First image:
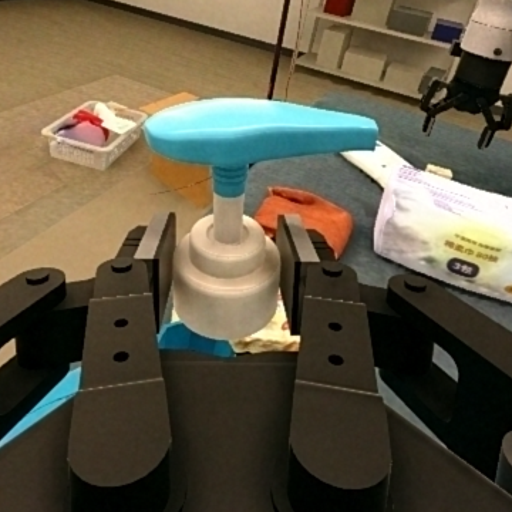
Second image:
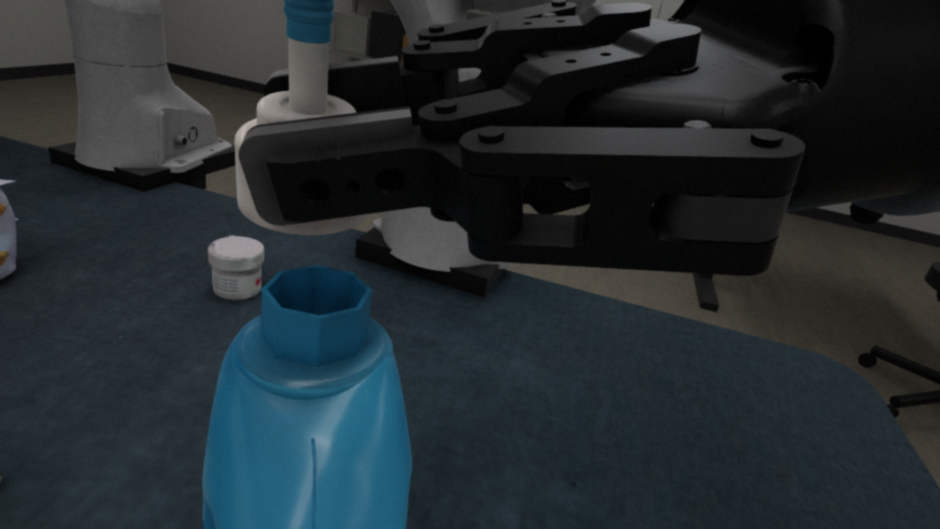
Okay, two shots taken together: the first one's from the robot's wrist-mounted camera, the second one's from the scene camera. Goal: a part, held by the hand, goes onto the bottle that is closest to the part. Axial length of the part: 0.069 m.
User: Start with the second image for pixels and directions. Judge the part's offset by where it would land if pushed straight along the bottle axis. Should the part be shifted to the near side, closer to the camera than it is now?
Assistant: Yes

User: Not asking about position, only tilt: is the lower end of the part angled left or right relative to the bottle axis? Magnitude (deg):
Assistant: 1° right

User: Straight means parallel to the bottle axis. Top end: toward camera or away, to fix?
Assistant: away

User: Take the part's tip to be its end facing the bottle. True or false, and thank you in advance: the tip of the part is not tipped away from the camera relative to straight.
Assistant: False

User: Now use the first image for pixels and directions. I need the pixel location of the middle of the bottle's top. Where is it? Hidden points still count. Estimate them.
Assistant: [193, 350]

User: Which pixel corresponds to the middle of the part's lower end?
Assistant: [225, 296]

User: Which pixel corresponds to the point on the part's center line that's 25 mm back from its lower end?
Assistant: [227, 237]

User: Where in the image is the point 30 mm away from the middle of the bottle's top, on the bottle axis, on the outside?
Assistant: [204, 288]

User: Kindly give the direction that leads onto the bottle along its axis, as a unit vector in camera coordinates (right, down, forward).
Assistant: [-0.15, 0.89, 0.44]

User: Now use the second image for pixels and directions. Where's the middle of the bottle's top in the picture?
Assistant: [318, 289]

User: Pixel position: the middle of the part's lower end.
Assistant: [307, 201]

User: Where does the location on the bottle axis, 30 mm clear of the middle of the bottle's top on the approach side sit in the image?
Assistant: [323, 188]

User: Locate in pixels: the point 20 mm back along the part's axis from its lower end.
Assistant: [307, 131]

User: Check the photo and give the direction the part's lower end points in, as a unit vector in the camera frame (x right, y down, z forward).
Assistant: [-0.17, 0.82, 0.54]

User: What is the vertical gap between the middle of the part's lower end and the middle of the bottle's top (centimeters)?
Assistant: 2.3

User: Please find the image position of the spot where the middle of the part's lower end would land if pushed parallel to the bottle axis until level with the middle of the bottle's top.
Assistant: [304, 274]

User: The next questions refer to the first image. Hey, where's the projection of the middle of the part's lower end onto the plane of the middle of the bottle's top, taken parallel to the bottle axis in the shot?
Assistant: [216, 343]

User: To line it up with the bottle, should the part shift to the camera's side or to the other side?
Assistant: the camera's side

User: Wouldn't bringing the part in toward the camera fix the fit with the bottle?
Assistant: Yes
